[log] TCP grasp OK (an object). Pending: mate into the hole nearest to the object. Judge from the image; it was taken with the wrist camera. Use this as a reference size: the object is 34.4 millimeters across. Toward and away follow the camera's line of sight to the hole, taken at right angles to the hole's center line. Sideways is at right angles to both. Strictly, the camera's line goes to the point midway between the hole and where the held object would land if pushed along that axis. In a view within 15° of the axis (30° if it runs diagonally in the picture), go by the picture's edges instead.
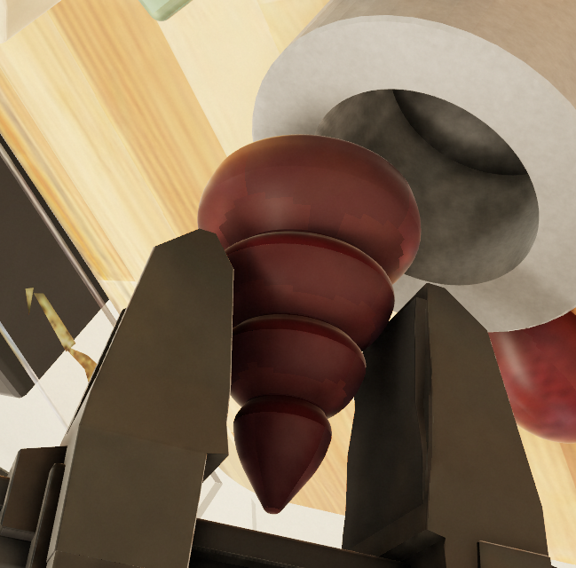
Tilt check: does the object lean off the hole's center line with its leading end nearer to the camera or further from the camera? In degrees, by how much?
nearer, 2°
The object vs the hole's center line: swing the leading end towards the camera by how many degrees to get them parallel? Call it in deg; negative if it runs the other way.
-2
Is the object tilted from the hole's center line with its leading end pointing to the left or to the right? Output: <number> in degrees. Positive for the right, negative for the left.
-24
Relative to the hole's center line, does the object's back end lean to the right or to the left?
right
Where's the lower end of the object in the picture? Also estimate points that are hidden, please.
(313, 190)
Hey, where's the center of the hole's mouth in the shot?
(418, 194)
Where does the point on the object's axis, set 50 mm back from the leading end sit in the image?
(274, 494)
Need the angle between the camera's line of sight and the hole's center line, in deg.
46°
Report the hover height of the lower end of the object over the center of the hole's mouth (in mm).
9 mm
